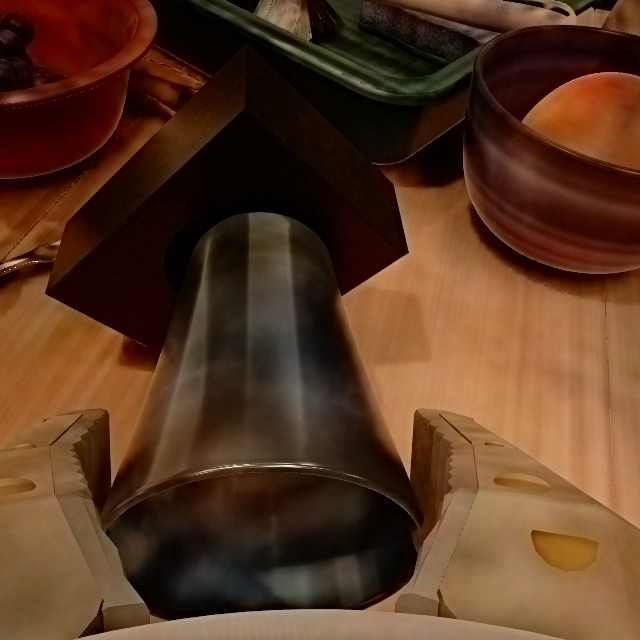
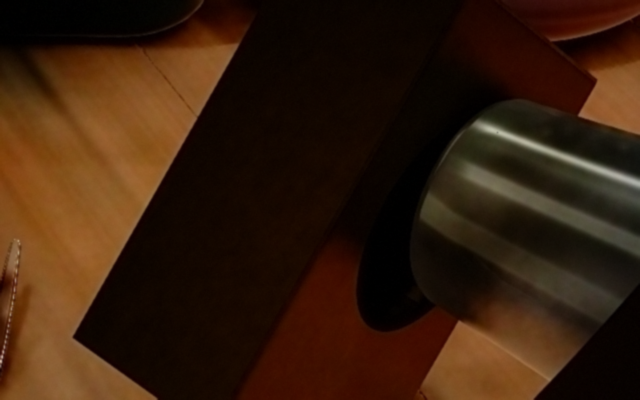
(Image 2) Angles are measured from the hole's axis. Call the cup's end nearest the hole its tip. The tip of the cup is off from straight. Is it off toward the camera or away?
away
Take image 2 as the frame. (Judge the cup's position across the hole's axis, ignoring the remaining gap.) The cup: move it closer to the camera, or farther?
Closer
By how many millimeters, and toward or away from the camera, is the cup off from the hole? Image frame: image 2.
1.2 mm away from the camera.
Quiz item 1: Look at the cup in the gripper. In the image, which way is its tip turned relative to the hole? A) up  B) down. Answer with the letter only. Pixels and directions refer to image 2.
B
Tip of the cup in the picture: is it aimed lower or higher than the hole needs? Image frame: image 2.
lower
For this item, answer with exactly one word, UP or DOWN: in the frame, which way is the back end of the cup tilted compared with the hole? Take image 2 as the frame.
UP
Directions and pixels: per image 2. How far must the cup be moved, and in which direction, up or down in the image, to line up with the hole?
8.8 mm down
